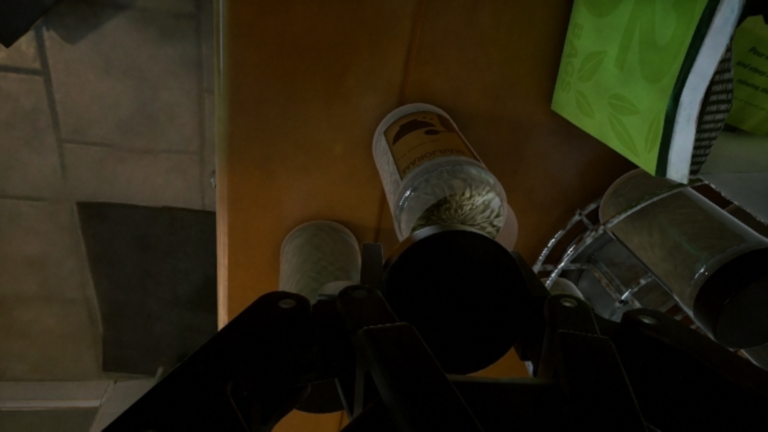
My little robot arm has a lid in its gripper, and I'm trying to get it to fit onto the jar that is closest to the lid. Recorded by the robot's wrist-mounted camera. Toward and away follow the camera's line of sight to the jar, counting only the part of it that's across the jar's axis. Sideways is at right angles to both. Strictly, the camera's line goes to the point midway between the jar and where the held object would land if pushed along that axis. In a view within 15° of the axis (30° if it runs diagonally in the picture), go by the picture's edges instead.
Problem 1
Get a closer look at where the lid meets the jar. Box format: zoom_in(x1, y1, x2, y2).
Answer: zoom_in(280, 110, 540, 370)
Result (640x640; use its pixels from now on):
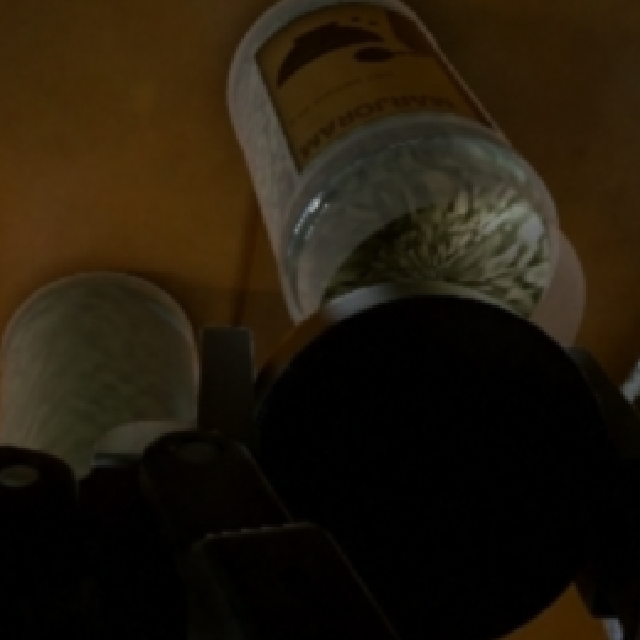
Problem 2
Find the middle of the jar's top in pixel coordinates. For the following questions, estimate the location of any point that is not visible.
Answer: [430, 280]
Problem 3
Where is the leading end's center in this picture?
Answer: [410, 450]
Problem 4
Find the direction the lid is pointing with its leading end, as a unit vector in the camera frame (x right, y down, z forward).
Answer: [-0.07, -0.13, 0.99]
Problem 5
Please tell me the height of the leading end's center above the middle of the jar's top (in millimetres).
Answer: 32.2
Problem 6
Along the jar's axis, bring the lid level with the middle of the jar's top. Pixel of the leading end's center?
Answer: [356, 312]
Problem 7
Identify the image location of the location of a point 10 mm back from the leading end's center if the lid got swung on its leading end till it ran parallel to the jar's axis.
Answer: [431, 504]
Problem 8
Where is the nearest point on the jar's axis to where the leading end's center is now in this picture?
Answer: [498, 414]
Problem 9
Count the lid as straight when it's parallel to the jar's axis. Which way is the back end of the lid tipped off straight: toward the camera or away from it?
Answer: The back end is tipped toward the camera.
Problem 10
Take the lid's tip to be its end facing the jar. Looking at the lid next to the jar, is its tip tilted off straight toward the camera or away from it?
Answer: Its tip is tilted off away from the camera.
